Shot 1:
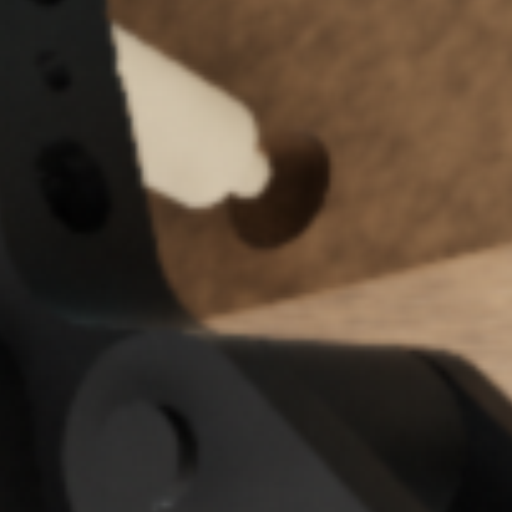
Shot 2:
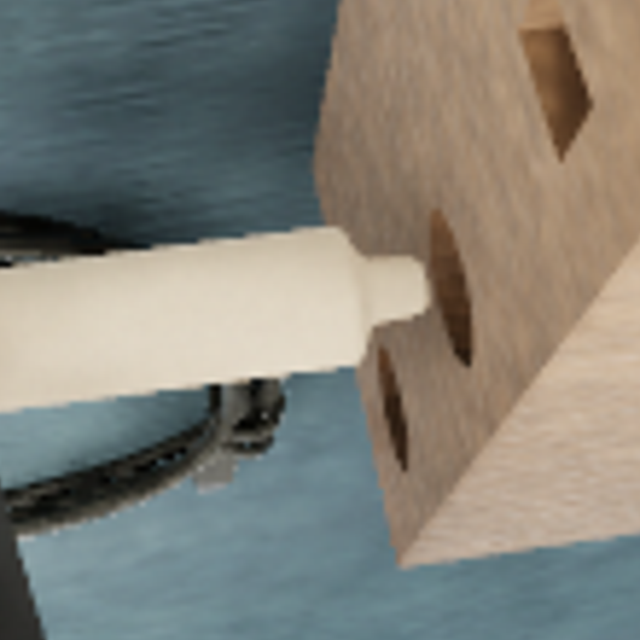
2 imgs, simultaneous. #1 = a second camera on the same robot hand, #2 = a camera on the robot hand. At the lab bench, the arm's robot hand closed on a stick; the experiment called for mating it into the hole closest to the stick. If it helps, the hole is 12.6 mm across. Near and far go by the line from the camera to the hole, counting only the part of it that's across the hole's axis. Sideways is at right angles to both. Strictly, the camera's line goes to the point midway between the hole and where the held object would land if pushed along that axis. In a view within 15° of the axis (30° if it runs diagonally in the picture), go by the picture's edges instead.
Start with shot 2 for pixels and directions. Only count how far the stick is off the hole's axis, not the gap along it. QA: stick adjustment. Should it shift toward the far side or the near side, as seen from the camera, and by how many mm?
Near side, 1.6 mm
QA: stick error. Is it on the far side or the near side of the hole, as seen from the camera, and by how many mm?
Far side, 1.6 mm
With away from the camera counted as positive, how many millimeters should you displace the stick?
-1.6 mm
